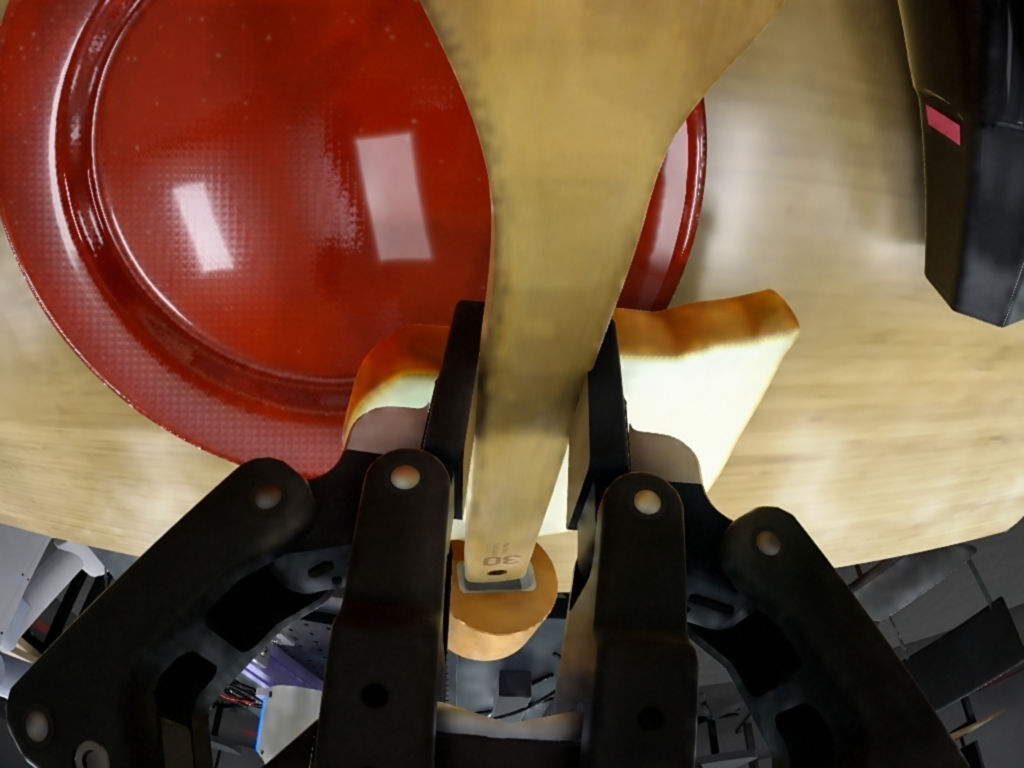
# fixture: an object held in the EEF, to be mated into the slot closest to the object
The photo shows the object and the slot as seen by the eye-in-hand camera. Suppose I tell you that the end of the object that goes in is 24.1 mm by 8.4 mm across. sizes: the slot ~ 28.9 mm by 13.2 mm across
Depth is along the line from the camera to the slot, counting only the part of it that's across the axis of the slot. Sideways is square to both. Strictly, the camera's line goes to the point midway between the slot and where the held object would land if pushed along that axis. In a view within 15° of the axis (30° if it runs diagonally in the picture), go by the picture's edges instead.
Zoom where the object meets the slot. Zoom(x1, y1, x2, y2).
zoom(400, 420, 620, 640)
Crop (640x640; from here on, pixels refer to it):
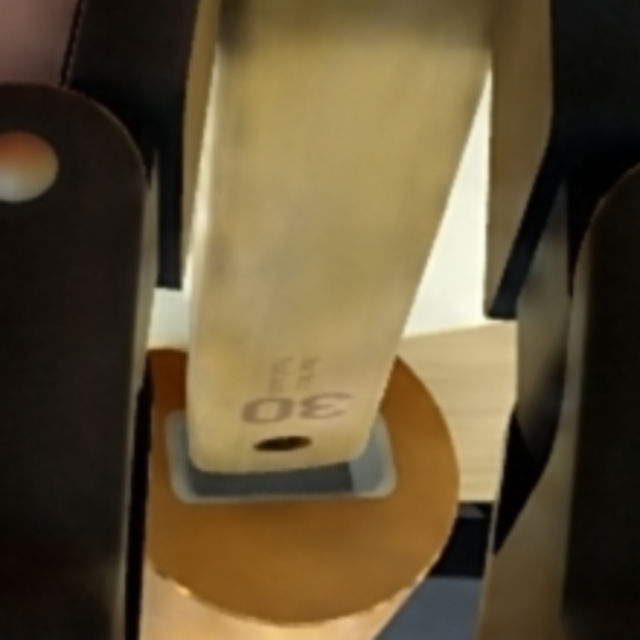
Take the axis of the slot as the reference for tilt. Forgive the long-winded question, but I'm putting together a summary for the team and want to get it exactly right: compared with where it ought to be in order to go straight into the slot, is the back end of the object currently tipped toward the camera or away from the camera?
Toward
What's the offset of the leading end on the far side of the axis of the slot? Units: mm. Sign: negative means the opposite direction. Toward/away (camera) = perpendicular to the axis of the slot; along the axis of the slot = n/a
-1
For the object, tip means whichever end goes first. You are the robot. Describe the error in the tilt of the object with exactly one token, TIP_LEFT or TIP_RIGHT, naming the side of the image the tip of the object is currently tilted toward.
TIP_RIGHT
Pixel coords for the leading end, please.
(274, 447)
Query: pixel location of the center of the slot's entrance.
(281, 453)
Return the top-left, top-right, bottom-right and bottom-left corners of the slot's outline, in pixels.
(176, 414), (370, 411), (386, 490), (187, 497)
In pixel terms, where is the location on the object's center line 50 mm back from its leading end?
(296, 322)
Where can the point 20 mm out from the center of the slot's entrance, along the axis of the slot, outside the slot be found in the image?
(316, 385)
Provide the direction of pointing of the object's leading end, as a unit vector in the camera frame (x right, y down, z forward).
[-0.08, 0.60, 0.80]
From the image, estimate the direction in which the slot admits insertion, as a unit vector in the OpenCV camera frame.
[-0.25, 0.73, 0.64]
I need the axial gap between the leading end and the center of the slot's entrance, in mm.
2 mm
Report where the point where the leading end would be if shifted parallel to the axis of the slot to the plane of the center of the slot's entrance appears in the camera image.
(272, 452)
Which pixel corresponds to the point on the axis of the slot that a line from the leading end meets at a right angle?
(284, 448)
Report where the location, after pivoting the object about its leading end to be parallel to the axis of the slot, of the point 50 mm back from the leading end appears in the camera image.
(373, 249)
